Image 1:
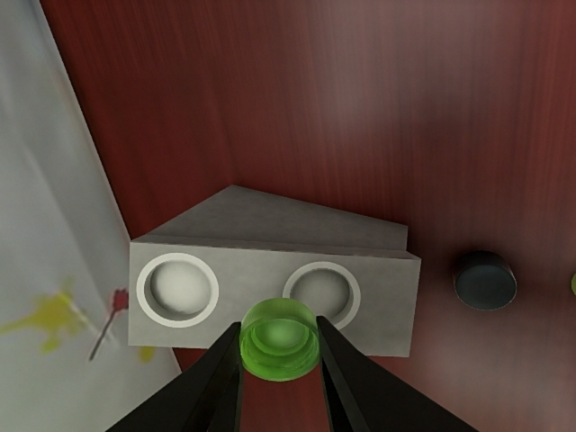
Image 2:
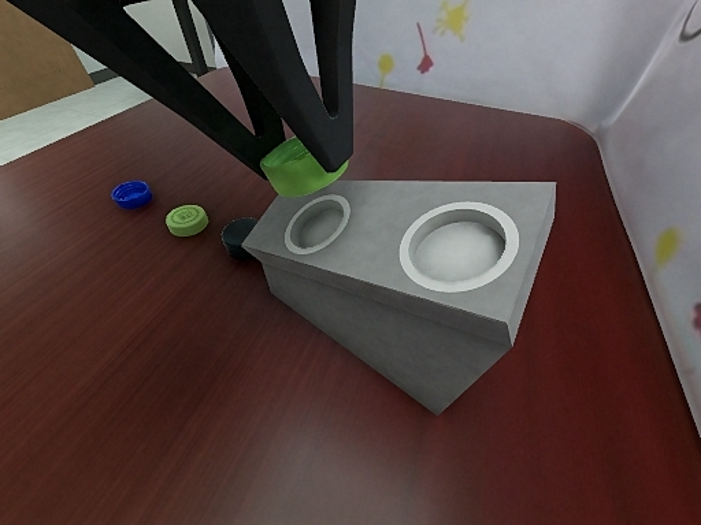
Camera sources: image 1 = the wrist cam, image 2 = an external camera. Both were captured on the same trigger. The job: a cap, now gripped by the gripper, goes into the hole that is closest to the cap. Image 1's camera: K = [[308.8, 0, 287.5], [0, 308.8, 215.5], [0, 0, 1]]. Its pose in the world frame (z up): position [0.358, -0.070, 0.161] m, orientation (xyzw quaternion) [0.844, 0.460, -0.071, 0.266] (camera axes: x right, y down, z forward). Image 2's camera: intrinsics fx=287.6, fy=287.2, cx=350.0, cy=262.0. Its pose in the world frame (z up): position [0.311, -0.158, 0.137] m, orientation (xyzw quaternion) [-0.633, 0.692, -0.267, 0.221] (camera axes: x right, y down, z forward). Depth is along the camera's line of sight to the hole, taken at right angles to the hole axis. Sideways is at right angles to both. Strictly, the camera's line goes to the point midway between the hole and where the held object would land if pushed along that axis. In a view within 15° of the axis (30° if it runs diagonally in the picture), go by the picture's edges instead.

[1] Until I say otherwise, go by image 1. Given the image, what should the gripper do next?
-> Swing the cap's back end 3 degrees to the right and 12 degrees nearer to the camera, pivoting on its leading end. Shift the cap 21 mm to the right and 5 mm further from the camera. Then push it straight in.
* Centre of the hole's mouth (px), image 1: x=321, y=298
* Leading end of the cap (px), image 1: x=280, y=326
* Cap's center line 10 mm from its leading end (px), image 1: x=280, y=344
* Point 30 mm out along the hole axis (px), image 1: x=333, y=326
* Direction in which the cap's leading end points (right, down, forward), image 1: [-0.04, -0.33, 0.94]
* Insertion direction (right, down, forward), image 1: [-0.05, -0.12, 0.99]
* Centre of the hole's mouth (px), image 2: x=315, y=222
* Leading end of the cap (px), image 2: x=313, y=177
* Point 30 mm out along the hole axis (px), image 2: x=277, y=178
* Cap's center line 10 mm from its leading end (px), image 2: x=301, y=152
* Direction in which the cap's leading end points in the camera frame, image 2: [0.36, 0.70, 0.61]
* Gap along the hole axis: 29 mm
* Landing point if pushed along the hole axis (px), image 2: x=349, y=225
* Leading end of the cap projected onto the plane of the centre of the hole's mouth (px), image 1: x=278, y=298
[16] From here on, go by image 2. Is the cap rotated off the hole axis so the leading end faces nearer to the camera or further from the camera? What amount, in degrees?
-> 7 degrees nearer
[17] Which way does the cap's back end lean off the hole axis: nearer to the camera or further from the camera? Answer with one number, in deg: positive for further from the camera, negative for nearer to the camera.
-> +7
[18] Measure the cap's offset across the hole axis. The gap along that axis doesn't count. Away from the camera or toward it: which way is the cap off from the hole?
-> toward
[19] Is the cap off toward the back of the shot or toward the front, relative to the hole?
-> Toward the front
